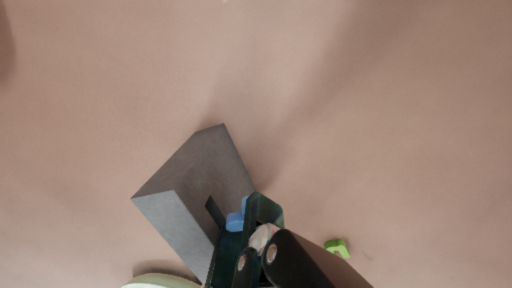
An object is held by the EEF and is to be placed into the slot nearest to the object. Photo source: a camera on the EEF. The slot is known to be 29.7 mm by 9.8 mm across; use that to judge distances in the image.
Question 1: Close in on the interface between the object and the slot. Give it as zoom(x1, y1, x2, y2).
zoom(140, 168, 260, 288)
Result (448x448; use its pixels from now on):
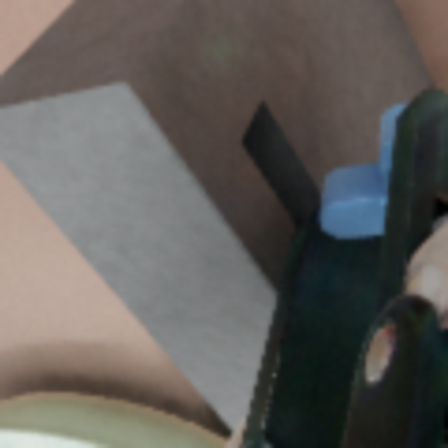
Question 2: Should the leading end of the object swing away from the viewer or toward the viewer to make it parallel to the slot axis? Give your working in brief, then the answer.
If it were straight, the object would be seen about 60° from end-on
It's seen about 76° from end-on
Its tail end leans 76 - 60 = 16° away from the viewer, so its leading end points toward the viewer
So: Away
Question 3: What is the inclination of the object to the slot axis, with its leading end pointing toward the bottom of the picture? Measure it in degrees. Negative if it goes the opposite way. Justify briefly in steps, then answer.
Leading end at (322, 205)
10 mm back along its center line: (382, 196)
If it were straight, that would be at (377, 198)
The difference has a component of 0.9 px toward the top of the picture
At about 6.63 px/mm, that's 0.9 / 6.63 = 0.1 mm
Its tail end leans asin(0.1 / 10) = 1° that way, so its leading end points toward the bottom of the picture
So: 1
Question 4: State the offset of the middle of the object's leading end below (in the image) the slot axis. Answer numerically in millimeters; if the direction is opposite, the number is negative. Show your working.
Leading end at (322, 205), slot at (290, 181)
Gap along the axis ≈ 9.0 mm
Pushed straight in, it lands at (275, 211)
Its miss has a component of 28.0 px toward the bottom of the picture
Scale that way ≈ 6.2 px/mm
Offset = 28.0 / 6.2 = 4.5 mm
So: 4.5
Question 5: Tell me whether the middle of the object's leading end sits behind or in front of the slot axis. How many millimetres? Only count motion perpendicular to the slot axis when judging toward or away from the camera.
In front, 5.1 mm
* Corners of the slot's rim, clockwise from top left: (262, 99), (333, 214), (318, 260), (240, 142)
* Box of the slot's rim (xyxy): [240, 99, 333, 260]
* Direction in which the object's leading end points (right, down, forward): [-0.98, 0.17, 0.06]
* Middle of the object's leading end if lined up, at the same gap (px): (335, 174)
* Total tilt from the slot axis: 16°
